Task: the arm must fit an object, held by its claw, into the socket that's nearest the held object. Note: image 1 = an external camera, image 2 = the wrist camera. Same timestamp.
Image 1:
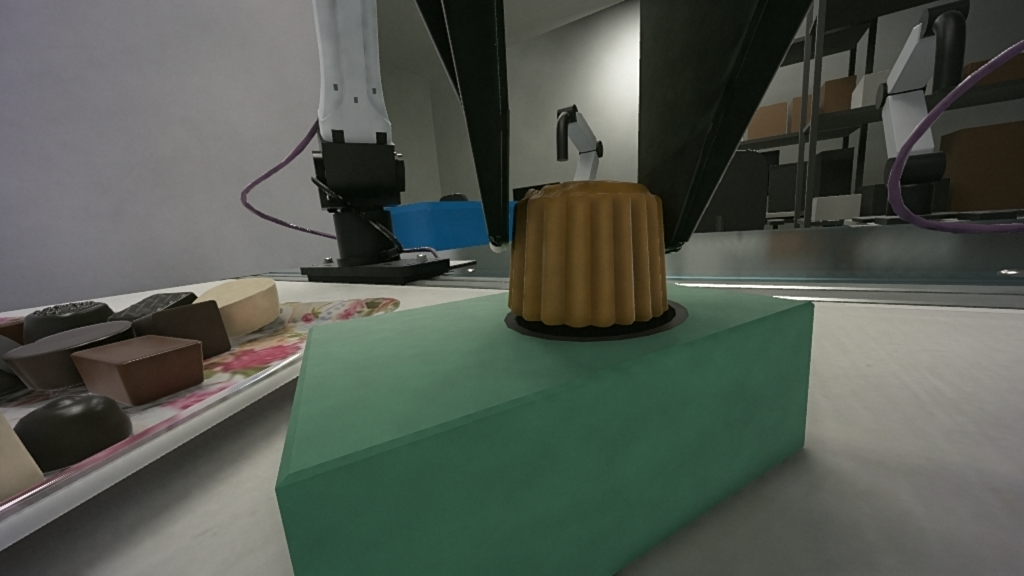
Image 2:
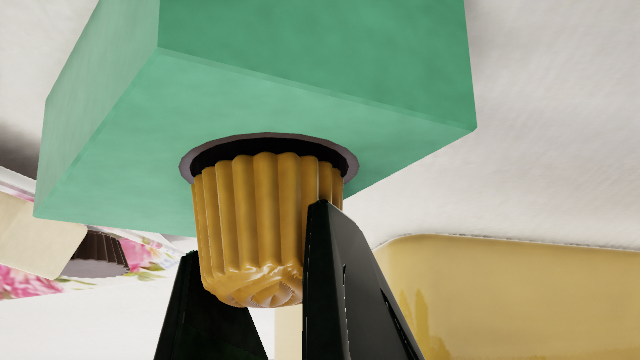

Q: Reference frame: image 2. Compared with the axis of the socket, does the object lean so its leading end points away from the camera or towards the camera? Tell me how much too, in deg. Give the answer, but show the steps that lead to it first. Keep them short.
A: Leading end at (267, 183)
20 mm back along its center line: (272, 288)
If it were straight, that would be at (267, 289)
The difference has a component of 0.7 px towards the camera
At about 1.15 px/mm, that's 0.7 / 1.15 = 0.6 mm
Its back end leans asin(0.6 / 20) = 2° that way, so its leading end points away from the camera
Final answer: Away, 2°
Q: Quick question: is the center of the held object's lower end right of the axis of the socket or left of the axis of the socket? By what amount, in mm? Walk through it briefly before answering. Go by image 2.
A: Leading end at (267, 183), socket at (269, 170)
Gap along the axis ≈ 1.7 mm
Pushed straight in, it lands at (267, 174)
Its miss has a component of 2.0 px left
Scale that way ≈ 5.39 px/mm
Offset = 2.0 / 5.39 = 0.4 mm
Final answer: Left, 0.4 mm
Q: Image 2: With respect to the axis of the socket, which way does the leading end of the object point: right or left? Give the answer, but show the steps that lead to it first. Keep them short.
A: Leading end at (267, 183)
20 mm back along its center line: (272, 288)
If it were straight, that would be at (267, 289)
The difference has a component of 4.6 px right
At about 5.67 px/mm, that's 4.6 / 5.67 = 0.8 mm
Its back end leans asin(0.8 / 20) = 2° that way, so its leading end points left
Final answer: Left
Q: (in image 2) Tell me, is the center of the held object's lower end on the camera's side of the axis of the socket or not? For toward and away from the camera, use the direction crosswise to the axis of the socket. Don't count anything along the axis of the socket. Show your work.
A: Image 2: leading end at (267, 183), socket at (269, 170)
Image 1: leading end at (585, 305), socket at (592, 311)
Let g be the gap along the axis, d the offset away from image 2's camera, and s the offset to the right in image 2
s ≈ -0.4 mm
In image 2 it looks 2.3 mm out along the axis: 0.93 g + 0.36 d = 2.3
In image 1 it looks 1.2 mm out along the axis: 0.97 g - 0.23 d - 0.1 s = 1.2
Solving: g = 1.7 mm, d = 2.0 mm
Final answer: No
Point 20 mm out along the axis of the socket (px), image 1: (588, 205)
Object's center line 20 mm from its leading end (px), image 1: (586, 195)
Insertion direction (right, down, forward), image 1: [0.08, 0.98, 0.18]
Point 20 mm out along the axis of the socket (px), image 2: (269, 277)
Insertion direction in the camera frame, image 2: [-0.03, -0.94, 0.34]
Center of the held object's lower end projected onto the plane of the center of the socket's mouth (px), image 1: (586, 314)
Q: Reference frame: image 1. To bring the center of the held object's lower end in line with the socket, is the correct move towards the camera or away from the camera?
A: Away
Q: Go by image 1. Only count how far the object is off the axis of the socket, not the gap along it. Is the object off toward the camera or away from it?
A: toward
